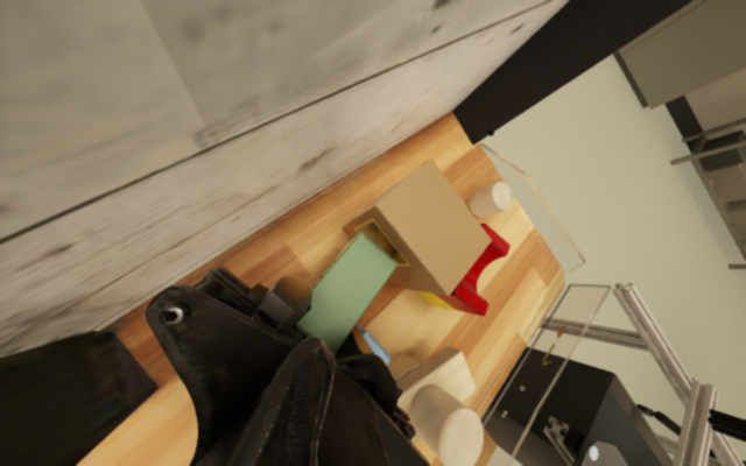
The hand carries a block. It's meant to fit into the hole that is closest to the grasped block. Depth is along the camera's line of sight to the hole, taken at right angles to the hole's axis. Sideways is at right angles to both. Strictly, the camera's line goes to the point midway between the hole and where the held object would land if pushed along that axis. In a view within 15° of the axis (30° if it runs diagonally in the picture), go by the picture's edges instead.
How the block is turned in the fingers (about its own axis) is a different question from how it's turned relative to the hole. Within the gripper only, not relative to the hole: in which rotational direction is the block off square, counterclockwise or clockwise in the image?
Counterclockwise
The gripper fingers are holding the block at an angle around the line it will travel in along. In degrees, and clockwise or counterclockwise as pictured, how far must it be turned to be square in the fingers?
6 degrees, clockwise
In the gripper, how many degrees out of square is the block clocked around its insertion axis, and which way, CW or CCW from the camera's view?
6° CCW
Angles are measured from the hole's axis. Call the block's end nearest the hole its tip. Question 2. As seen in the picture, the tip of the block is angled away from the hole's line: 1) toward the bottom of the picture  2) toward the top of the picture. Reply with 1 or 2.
2
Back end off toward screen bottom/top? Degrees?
Toward screen bottom, 7°
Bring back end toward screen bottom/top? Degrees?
Toward screen top, 7°
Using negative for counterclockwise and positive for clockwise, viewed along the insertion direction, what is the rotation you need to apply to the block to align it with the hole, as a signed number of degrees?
+6°
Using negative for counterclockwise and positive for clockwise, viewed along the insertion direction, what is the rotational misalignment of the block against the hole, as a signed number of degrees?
-6°
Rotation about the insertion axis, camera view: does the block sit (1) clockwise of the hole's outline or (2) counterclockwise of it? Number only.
2
